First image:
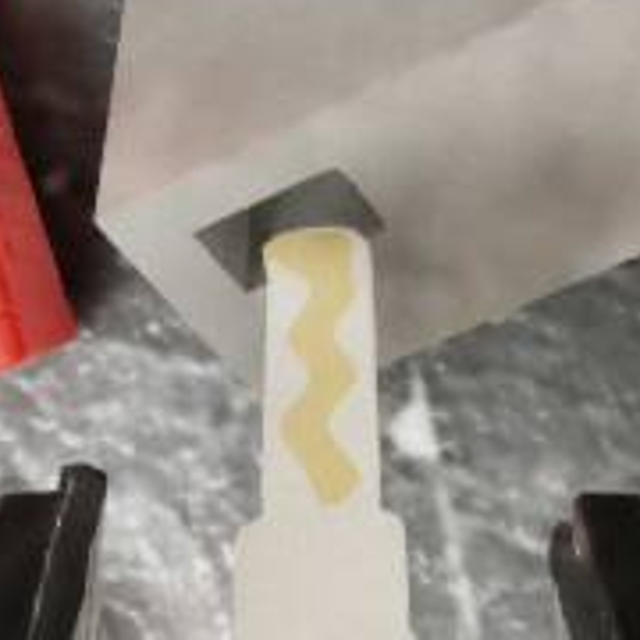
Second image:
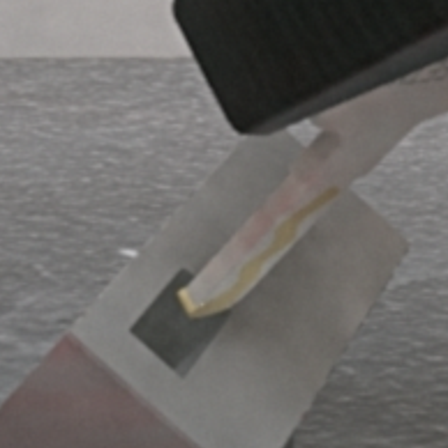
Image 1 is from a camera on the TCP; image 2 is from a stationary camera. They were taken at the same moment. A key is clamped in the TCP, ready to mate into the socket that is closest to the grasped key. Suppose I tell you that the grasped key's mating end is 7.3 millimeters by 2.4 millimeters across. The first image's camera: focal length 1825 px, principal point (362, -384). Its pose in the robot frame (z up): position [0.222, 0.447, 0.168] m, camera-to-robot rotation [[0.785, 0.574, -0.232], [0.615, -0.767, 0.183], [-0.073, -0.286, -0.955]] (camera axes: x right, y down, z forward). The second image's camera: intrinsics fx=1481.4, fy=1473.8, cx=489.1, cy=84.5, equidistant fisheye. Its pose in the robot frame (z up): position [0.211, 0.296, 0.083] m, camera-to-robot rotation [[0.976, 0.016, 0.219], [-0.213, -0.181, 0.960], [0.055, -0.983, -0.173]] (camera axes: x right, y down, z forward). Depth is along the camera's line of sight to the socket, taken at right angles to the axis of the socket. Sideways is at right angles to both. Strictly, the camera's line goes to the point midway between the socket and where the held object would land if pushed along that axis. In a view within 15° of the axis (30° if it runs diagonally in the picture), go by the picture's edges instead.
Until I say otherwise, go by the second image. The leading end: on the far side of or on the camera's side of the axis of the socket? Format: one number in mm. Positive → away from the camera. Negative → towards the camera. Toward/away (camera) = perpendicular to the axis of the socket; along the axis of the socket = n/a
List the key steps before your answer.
The second image: leading end at (200, 306), socket at (182, 320)
The first image: leading end at (316, 238), socket at (290, 230)
Let g be the gap along the axis, d the offset away from the second image's camera, and s the offset downward in the second image
s ≈ 0.2 mm
In the second image it looks 2.3 mm out along the axis: 0.71 g + 0.71 d = 2.3
In the first image it looks 0.5 mm out along the axis: 0.72 g - 0.33 d + 0.61 s = 0.5
Solving: g = 1.4 mm, d = 1.9 mm
Final answer: 1.9
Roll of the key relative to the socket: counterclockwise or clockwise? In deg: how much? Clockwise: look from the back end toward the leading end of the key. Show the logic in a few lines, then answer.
Across its leading end, its midline runs from (194, 296) to (206, 316)
Matched to the socket, that would run from (191, 298) to (209, 314)
So it's rolled about 27° clockwise
Final answer: 27 degrees clockwise
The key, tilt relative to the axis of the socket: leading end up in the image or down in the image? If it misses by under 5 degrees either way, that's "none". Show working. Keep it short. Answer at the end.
Leading end at (200, 306)
30 mm back along its center line: (372, 123)
If it were straight, that would be at (377, 131)
The difference has a component of 9.2 px up in the image
At about 11.46 px/mm, that's 9.2 / 11.46 = 0.8 mm
Its back end leans asin(0.8 / 30) = 2° that way, so its leading end points down in the image
Final answer: none
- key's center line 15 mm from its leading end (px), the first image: (316, 419)
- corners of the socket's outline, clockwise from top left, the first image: (190, 233), (337, 164), (390, 227), (245, 293)
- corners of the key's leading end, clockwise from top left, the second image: (169, 302), (219, 290), (231, 309), (180, 322)
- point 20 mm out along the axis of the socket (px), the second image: (293, 210)
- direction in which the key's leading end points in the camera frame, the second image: [-0.61, 0.62, 0.49]
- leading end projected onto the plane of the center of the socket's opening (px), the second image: (193, 313)
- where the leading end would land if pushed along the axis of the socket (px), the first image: (316, 223)
